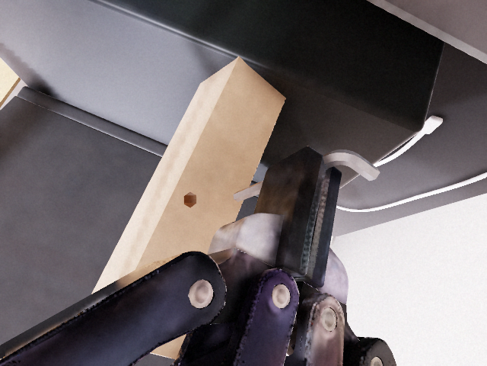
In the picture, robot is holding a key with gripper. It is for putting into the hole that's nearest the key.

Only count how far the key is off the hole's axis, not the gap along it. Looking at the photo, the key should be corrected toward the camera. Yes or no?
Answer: Yes
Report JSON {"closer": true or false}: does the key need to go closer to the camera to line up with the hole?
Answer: {"closer": true}
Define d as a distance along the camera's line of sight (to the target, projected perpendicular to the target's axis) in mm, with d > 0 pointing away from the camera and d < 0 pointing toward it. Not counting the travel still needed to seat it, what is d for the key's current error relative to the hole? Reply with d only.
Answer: 8.8
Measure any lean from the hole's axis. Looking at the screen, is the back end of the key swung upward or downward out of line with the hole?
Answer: upward
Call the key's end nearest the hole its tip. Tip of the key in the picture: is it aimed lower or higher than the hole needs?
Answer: lower
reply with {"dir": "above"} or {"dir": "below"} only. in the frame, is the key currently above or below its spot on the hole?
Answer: {"dir": "above"}
